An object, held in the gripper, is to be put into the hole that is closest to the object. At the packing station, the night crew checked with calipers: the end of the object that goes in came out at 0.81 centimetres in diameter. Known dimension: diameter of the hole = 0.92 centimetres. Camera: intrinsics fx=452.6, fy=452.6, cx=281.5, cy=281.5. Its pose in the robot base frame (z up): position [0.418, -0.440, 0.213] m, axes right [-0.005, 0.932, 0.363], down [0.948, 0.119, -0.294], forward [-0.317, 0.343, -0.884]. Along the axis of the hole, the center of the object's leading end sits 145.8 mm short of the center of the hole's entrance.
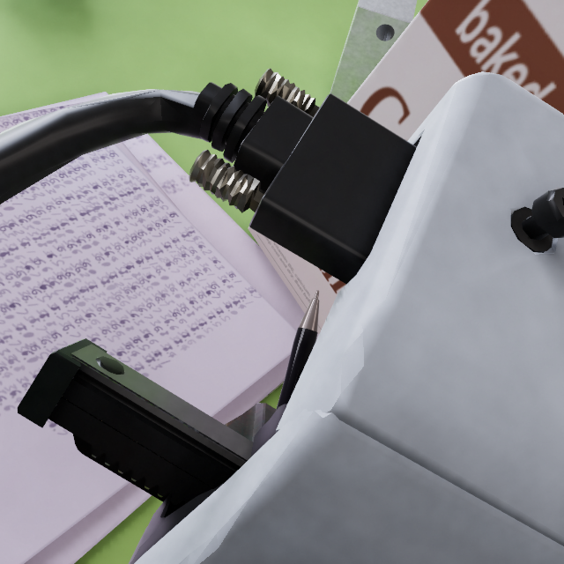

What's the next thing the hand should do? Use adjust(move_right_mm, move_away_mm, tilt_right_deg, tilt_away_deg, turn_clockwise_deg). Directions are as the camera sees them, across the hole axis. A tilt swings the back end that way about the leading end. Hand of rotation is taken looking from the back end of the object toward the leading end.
adjust(1.6, -1.8, 1, -11, 0)
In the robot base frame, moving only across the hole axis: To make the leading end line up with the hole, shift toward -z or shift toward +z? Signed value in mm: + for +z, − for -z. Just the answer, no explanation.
2.2
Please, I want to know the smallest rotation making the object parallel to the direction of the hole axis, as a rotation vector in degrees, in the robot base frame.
[-3, -10, -3]
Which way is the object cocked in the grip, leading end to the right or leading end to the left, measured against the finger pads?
left
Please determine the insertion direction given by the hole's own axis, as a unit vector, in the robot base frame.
[-0.96, 0.27, 0.00]
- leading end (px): (318, 289)
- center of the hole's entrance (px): (385, 32)
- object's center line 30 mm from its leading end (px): (298, 367)
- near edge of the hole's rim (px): (387, 24)
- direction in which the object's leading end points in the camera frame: [0.26, -0.94, 0.21]
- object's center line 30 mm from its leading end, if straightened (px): (299, 365)
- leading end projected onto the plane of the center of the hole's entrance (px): (381, 35)
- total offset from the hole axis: 2.4 mm
